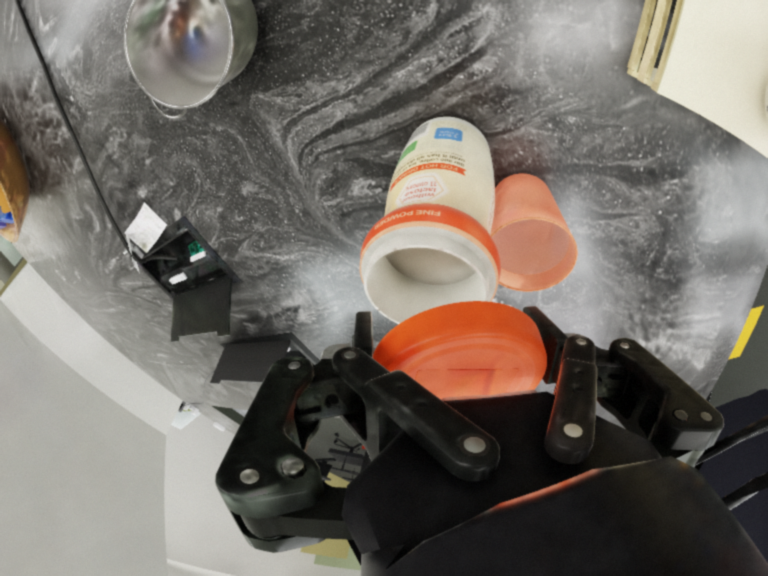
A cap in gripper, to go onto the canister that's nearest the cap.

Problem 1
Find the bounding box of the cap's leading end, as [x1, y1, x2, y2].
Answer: [371, 299, 539, 403]

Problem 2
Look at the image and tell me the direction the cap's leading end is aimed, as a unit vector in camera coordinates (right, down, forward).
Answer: [-0.03, -0.67, 0.74]

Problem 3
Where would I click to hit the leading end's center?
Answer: [457, 362]

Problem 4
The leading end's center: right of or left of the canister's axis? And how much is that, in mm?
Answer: Right, 19.7 mm

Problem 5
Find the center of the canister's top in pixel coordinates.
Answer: [425, 294]

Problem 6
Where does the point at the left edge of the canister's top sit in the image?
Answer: [363, 285]

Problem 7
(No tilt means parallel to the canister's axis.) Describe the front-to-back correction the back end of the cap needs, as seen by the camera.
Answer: Leaning away from the camera

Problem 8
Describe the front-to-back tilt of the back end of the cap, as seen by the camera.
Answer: Leaning toward the camera

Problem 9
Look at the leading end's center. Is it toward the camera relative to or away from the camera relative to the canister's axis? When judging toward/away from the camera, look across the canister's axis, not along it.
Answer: Toward

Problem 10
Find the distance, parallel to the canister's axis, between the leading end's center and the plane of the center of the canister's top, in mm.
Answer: 37.9 mm

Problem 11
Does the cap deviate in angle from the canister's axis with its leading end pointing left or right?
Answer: Left

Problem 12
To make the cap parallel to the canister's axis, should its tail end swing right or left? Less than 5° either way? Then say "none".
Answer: Left
